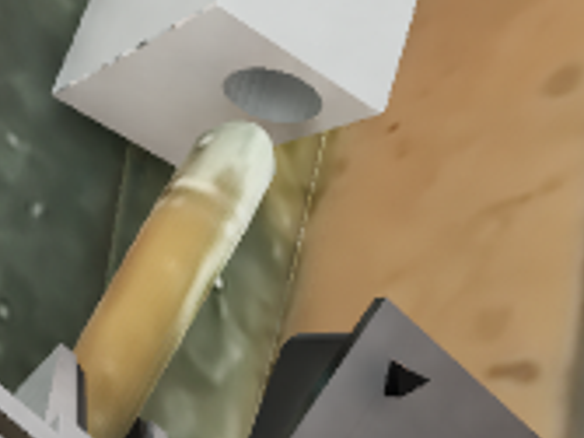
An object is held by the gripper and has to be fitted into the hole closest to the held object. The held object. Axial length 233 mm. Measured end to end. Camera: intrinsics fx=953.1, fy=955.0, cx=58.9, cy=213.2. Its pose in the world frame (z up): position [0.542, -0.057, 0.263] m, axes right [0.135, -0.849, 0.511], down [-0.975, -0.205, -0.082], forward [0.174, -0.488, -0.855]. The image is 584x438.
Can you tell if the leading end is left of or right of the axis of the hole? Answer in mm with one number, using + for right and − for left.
-2.3

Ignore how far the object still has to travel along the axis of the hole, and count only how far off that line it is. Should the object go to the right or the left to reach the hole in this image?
The right

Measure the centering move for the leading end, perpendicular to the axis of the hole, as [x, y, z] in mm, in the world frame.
[-0.8, -2.8, -0.1]

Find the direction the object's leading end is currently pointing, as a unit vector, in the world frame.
[0.91, -0.41, 0.07]

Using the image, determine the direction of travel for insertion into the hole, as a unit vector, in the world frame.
[0.97, -0.26, 0.00]

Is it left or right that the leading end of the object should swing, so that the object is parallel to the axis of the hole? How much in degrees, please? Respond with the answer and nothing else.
10 deg left

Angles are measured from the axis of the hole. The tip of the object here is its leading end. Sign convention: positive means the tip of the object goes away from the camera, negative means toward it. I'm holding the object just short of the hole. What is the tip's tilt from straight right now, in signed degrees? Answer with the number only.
2

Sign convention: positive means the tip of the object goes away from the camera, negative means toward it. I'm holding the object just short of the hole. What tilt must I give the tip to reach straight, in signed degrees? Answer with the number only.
-2

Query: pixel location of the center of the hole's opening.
[271, 96]

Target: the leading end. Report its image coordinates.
[248, 134]

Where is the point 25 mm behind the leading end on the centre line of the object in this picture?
[196, 226]

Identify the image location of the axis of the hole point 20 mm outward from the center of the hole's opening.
[246, 173]

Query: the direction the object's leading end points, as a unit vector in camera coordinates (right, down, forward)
[0.50, -0.81, 0.30]

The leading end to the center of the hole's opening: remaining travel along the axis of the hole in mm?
11.6 mm

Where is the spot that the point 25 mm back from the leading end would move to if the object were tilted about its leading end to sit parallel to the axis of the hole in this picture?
[214, 235]

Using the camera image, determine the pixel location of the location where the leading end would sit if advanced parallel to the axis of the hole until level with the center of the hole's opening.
[262, 89]
